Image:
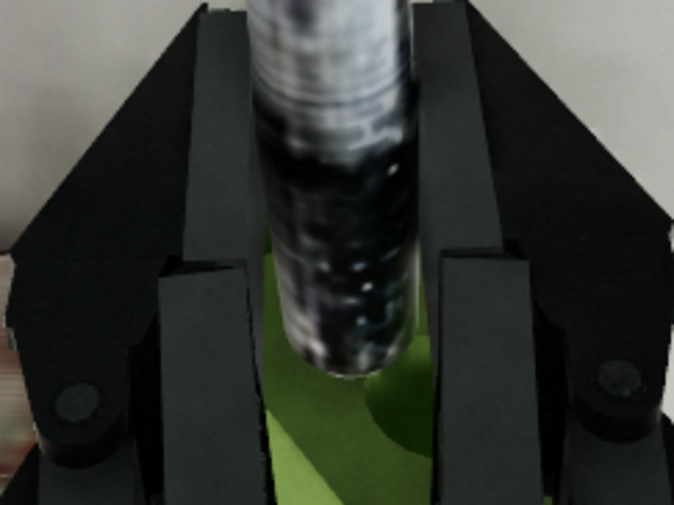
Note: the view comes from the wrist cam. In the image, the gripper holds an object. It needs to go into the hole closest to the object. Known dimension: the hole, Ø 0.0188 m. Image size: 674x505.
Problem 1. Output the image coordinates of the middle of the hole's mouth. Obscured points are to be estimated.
[437, 394]

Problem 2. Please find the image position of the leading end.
[352, 334]

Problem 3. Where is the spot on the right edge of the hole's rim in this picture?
[510, 410]

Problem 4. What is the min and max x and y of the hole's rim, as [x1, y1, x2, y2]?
[365, 335, 509, 458]

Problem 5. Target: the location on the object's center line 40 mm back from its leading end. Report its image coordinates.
[335, 96]

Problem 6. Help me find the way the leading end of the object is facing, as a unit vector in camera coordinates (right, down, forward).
[0.05, 0.84, 0.55]

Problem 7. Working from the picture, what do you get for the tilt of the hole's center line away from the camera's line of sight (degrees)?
39 degrees

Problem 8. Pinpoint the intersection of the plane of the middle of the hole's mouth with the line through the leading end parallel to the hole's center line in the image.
[344, 382]

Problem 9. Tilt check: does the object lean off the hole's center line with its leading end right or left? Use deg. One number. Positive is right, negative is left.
8

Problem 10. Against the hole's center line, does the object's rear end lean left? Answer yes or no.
yes

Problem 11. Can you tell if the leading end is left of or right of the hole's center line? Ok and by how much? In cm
left, 1.2 cm

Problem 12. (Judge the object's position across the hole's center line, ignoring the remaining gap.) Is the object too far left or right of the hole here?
left

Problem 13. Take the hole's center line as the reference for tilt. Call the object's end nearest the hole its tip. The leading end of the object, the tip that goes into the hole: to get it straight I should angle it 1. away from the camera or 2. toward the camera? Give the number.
2

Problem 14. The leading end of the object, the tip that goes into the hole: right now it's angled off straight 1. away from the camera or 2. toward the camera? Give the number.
1

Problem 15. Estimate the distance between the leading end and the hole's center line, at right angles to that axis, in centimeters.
1.2 cm
